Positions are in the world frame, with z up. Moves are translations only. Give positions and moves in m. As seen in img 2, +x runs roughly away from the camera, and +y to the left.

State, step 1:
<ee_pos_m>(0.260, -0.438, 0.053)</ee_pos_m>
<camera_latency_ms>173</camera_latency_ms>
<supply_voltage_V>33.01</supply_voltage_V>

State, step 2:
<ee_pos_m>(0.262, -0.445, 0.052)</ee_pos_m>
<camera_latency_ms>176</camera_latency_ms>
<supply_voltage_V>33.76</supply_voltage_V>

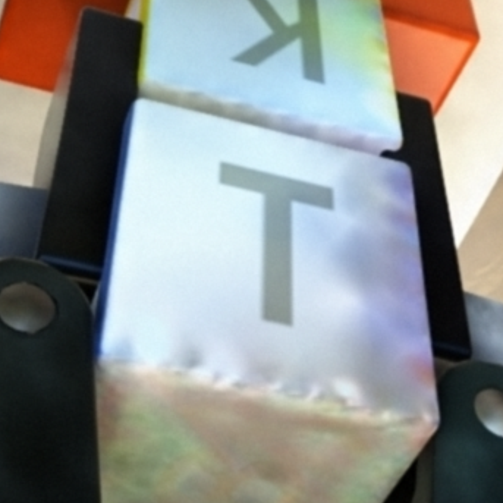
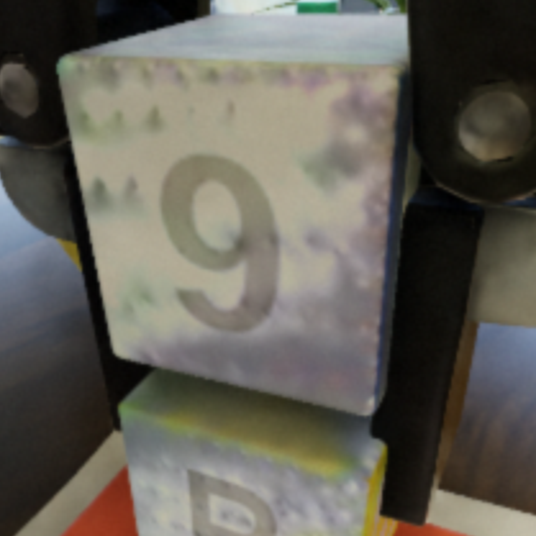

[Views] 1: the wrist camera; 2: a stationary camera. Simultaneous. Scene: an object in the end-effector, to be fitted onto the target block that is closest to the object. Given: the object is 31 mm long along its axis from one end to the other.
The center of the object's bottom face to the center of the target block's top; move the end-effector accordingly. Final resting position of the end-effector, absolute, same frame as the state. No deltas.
(0.260, -0.445, 0.047)

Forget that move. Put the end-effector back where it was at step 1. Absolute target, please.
(0.260, -0.438, 0.053)

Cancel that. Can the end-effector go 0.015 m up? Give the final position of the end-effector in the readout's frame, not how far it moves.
(0.262, -0.445, 0.067)
